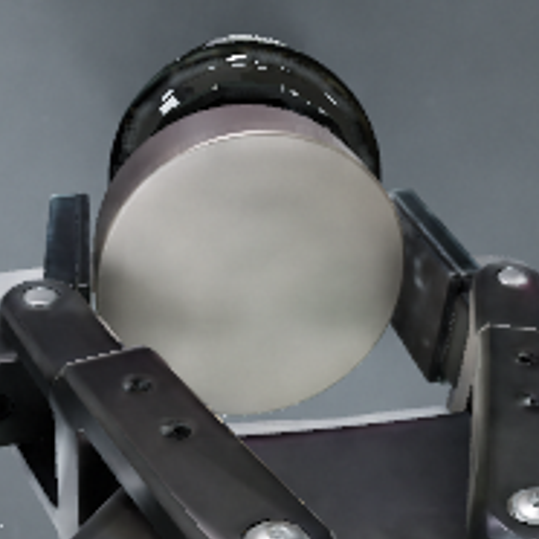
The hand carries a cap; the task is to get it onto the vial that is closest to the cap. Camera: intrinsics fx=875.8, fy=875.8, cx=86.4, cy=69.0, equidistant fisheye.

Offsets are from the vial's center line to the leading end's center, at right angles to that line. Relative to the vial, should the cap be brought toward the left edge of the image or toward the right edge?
It should be brought toward the right edge.
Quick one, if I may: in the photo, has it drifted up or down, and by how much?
Down, 5.3 mm
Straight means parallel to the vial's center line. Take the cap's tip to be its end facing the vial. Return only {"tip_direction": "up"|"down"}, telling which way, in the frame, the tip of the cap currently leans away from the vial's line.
{"tip_direction": "up"}
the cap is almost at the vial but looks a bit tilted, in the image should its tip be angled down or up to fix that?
its tip should be angled down.
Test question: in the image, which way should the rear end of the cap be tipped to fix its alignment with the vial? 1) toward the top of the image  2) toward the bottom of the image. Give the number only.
1
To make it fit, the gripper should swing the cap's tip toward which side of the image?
Right
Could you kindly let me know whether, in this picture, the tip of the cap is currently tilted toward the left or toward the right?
The tip is tilted toward the left.
